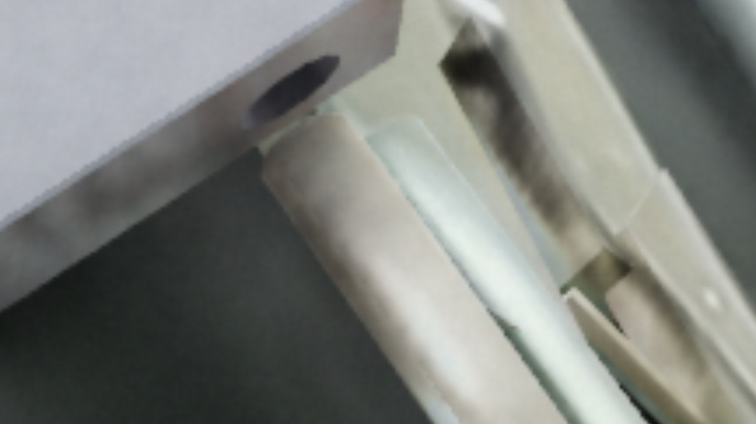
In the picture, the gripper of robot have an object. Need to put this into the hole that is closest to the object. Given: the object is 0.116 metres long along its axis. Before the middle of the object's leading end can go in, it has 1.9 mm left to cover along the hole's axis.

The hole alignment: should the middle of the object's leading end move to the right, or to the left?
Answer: Right
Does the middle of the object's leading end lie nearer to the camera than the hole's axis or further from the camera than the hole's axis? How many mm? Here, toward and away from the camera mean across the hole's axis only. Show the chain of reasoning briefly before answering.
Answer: Leading end at (296, 135), hole at (291, 91)
Gap along the axis ≈ 1.9 mm
Pushed straight in, it lands at (286, 120)
Its miss has a component of 20.1 px further from the camera
Scale that way ≈ 2.68 px/mm
Offset = 20.1 / 2.68 = 7.5 mm
Final answer: 7.5 mm further
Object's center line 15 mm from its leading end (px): (385, 261)
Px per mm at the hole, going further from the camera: 2.8
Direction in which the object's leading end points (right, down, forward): [-0.58, -0.77, 0.28]
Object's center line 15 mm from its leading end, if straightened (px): (385, 261)
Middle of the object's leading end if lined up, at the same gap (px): (302, 107)
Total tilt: 0°
